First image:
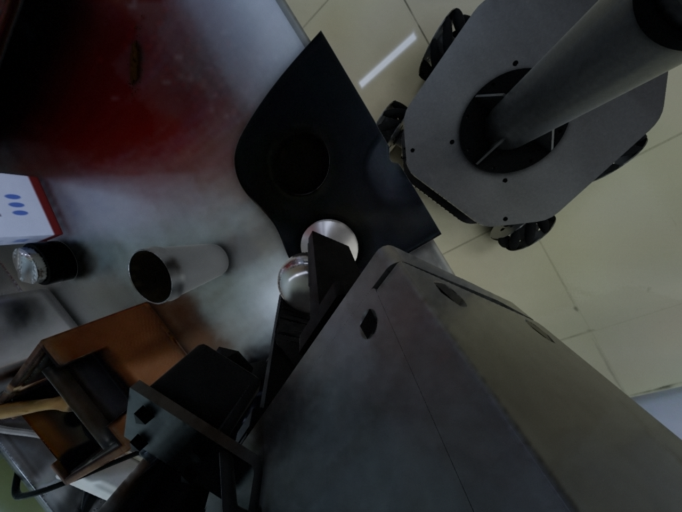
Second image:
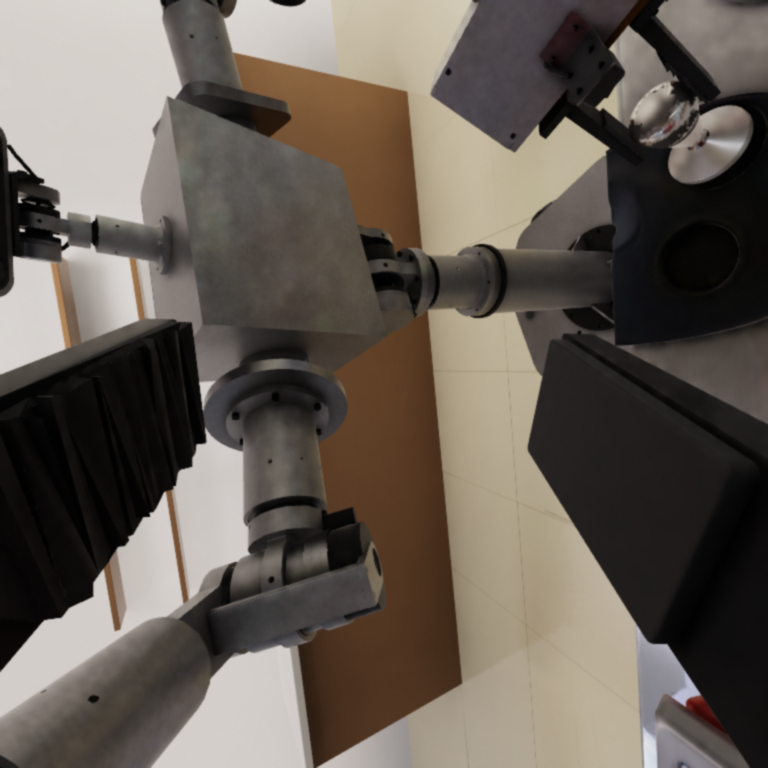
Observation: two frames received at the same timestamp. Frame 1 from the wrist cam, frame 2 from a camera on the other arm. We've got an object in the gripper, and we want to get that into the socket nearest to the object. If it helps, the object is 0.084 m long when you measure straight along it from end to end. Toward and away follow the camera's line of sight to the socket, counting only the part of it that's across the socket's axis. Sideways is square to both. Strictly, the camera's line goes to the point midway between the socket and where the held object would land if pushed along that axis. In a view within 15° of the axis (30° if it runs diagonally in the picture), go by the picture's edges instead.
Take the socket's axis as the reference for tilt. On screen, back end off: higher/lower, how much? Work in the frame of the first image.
Lower, 11.1°

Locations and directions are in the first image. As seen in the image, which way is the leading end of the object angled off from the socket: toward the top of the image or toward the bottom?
top

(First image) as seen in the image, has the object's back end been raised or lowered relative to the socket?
it's been lowered.
